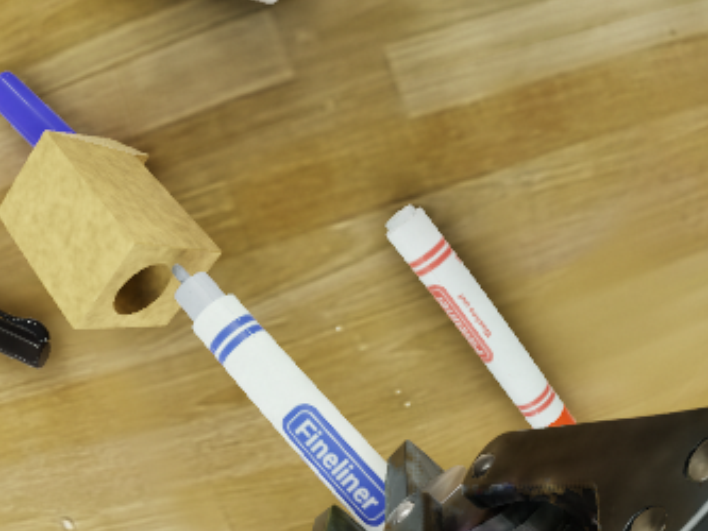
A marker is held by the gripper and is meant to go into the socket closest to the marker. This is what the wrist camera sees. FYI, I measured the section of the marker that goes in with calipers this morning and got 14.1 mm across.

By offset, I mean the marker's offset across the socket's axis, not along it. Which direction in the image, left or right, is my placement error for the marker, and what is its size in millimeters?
Right, 11 mm
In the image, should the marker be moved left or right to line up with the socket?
Left
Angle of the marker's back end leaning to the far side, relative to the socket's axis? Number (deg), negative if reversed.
4
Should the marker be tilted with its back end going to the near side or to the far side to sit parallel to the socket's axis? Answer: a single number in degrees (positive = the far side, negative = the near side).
-4
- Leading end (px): (173, 265)
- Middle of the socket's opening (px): (143, 289)
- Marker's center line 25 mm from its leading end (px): (230, 332)
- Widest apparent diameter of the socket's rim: 70 px
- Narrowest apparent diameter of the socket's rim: 34 px
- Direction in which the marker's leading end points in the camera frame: [-0.65, -0.68, 0.33]
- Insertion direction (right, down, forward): [-0.65, -0.65, 0.39]
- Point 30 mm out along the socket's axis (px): (208, 370)
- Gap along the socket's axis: 1 mm
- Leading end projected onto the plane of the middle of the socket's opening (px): (171, 263)
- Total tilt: 4°
